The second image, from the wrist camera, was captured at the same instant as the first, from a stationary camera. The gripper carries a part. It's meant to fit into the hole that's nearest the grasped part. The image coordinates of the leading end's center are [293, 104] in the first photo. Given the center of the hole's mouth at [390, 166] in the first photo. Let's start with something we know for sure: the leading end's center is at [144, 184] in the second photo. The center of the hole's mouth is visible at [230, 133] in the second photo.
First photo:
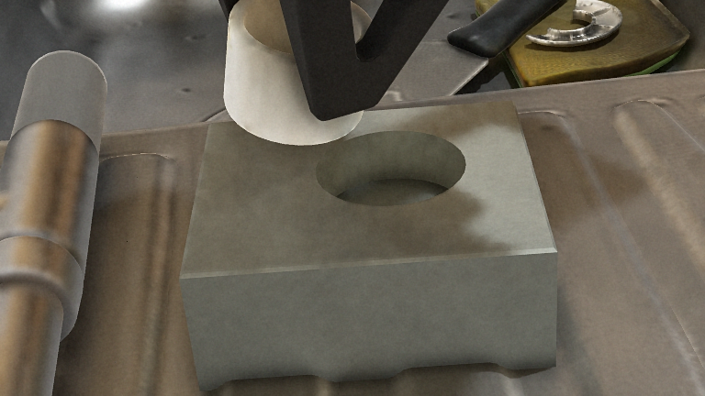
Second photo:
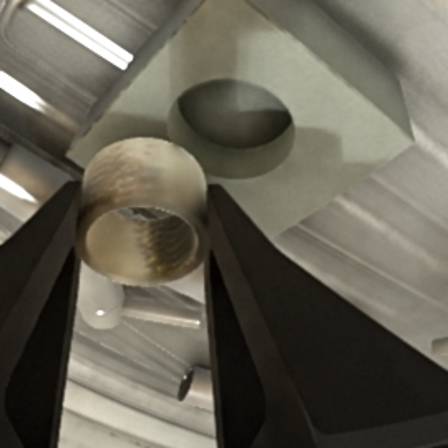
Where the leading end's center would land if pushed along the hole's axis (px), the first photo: [299, 152]
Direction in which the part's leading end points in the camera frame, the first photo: [-0.12, 0.77, 0.63]
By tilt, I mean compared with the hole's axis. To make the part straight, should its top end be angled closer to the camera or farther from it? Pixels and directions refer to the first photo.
It should be angled farther from the camera.
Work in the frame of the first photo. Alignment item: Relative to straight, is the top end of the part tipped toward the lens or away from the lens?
The top end is tipped 9° toward the lens.
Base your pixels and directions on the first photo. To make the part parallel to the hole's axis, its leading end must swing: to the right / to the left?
Right
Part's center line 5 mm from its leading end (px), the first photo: [295, 85]
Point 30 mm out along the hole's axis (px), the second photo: [210, 228]
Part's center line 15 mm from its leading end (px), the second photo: [142, 229]
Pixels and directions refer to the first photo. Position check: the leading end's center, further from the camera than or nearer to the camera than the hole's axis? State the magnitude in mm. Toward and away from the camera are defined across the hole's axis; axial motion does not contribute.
9.8 mm further
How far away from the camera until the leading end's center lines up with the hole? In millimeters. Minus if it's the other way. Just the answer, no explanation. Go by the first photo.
-9.8
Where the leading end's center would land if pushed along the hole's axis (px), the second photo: [155, 153]
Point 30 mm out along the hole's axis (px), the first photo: [381, 33]
